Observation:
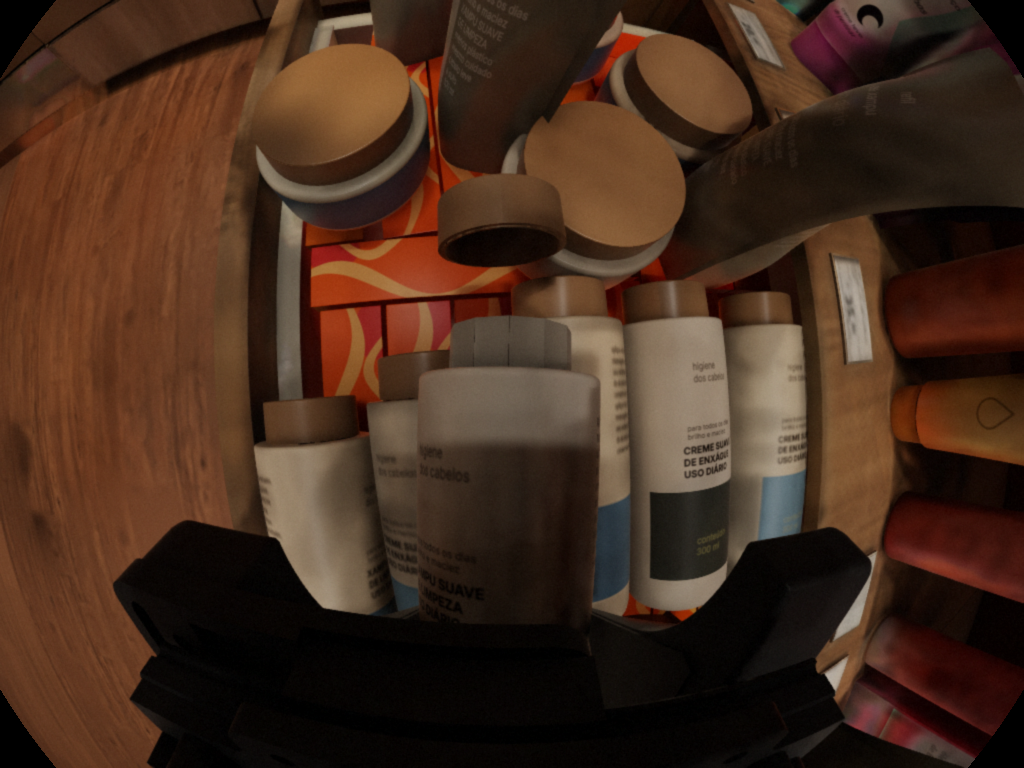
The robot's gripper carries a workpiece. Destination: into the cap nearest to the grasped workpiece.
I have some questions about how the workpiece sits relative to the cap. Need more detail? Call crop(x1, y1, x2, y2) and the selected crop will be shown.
crop(210, 70, 800, 660)
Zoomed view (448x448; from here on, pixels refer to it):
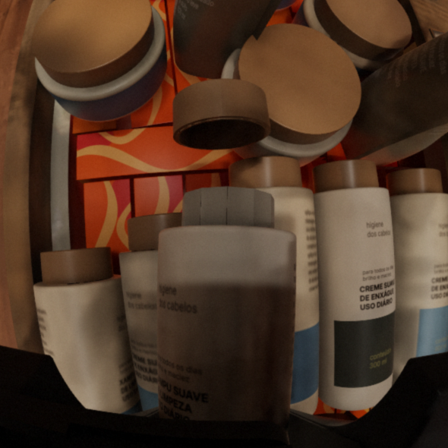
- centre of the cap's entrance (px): [222, 136]
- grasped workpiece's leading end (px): [228, 198]
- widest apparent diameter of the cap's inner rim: 87 px
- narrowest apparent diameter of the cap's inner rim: 29 px
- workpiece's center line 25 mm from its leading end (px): [227, 256]
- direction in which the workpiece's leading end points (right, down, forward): [0.02, -1.00, 0.10]
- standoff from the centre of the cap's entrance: 30.5 mm
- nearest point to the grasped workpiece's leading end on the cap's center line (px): [227, 200]
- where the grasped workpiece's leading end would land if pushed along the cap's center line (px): [223, 132]
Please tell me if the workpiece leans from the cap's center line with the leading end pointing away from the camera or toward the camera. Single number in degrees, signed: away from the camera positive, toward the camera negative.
5
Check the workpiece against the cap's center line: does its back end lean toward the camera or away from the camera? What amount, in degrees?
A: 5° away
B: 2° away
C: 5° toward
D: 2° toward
C
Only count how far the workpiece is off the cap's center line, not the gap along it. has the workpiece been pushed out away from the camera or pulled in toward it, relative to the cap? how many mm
pulled in toward the camera, 5.9 mm
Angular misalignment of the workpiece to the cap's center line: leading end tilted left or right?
right
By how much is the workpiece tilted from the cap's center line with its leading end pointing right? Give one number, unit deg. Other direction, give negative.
6
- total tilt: 7°
